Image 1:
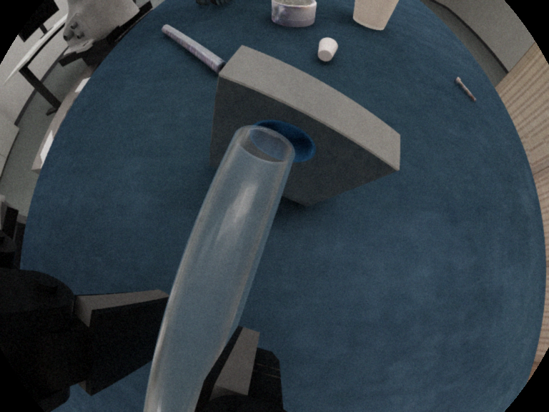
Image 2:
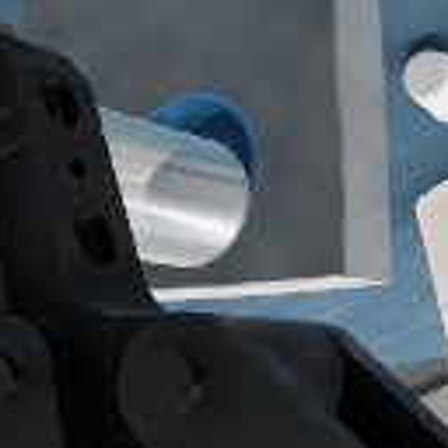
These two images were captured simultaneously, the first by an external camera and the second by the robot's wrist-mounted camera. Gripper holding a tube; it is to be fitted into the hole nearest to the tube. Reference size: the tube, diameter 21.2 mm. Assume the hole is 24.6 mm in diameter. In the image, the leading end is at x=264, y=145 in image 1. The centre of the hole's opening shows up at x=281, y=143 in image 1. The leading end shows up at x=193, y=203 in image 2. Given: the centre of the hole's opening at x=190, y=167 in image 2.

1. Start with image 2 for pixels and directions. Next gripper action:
Move the tube 5.6 mm up in the image and 8.5 mm away from the camera. Then push it straight in.
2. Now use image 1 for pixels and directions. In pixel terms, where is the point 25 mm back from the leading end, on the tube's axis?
x=236, y=216
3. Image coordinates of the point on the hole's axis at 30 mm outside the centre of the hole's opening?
x=255, y=216
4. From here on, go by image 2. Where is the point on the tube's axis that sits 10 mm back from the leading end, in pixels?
x=158, y=195
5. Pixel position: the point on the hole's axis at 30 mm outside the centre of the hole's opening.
x=82, y=138
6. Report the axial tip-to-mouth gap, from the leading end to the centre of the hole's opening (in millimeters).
8.8
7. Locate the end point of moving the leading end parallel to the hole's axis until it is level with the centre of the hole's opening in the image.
x=222, y=209
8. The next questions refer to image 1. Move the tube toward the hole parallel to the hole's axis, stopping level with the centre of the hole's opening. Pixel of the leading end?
x=272, y=125
